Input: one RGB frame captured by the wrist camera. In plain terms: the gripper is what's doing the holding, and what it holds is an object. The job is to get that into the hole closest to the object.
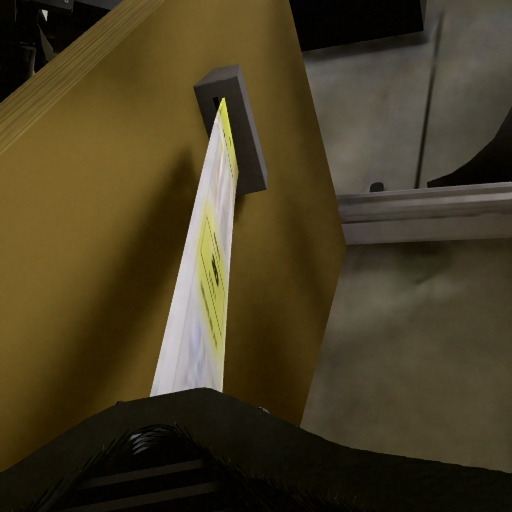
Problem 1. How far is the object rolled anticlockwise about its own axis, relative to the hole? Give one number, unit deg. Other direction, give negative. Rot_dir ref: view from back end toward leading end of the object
-4
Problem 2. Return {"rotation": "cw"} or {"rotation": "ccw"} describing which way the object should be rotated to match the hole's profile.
{"rotation": "ccw"}
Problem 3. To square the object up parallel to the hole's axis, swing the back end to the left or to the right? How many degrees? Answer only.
1 deg left
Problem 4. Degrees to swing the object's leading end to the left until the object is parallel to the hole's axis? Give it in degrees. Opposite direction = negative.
-1
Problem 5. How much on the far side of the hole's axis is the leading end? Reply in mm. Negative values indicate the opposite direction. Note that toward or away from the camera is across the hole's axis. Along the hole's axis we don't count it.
-6.8
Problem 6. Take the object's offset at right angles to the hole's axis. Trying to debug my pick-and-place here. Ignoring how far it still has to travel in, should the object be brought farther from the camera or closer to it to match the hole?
Farther
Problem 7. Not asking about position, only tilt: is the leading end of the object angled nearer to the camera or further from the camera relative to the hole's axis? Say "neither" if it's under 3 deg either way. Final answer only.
further
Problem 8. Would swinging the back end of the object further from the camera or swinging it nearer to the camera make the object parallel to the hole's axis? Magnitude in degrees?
7 deg further
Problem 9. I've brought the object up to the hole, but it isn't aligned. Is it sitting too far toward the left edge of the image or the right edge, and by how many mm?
The right edge, 3.0 mm
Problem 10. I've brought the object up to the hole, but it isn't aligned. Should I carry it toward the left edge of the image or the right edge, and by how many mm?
The left edge, 3.0 mm
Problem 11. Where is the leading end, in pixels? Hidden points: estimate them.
[230, 136]
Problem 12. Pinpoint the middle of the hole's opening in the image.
[225, 132]
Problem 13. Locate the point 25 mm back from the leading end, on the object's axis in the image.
[229, 150]
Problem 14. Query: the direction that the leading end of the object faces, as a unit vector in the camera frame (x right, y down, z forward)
[-0.01, -0.43, 0.90]
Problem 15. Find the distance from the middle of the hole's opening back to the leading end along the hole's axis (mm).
21.1
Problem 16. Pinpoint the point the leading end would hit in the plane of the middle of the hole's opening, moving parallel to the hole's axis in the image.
[233, 121]
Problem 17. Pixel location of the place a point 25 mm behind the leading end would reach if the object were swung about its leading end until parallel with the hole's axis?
[227, 156]
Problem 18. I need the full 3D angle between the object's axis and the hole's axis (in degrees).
7
